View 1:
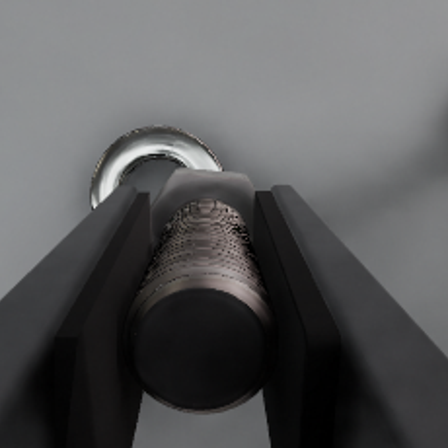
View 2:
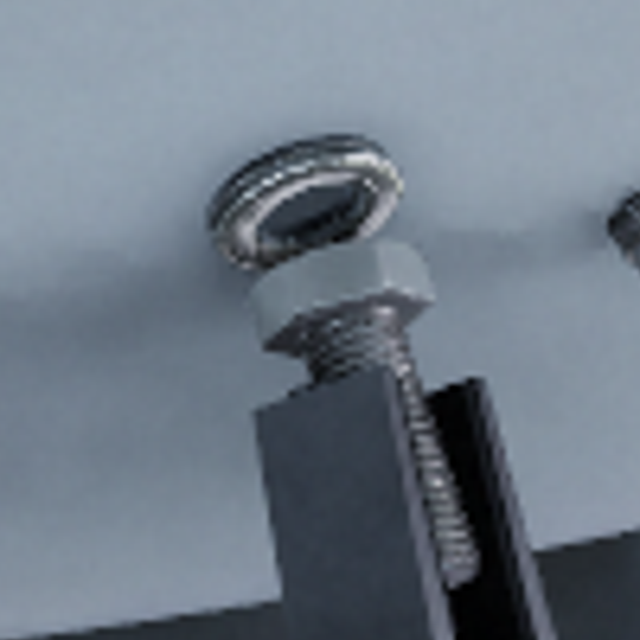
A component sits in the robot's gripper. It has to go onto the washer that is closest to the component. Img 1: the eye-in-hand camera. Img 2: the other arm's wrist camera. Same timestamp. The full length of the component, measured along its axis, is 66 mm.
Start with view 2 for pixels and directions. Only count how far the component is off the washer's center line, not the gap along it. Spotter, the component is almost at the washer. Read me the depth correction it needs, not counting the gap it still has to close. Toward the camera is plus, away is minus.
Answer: +15.4 mm

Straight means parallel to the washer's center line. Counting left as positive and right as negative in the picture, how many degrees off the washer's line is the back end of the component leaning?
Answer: 7.1°

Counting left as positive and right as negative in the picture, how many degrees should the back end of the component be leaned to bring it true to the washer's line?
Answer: -7.1°

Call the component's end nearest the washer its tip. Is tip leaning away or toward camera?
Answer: toward

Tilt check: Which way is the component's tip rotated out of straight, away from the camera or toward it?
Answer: The tip is rotated 8.8° toward the camera.
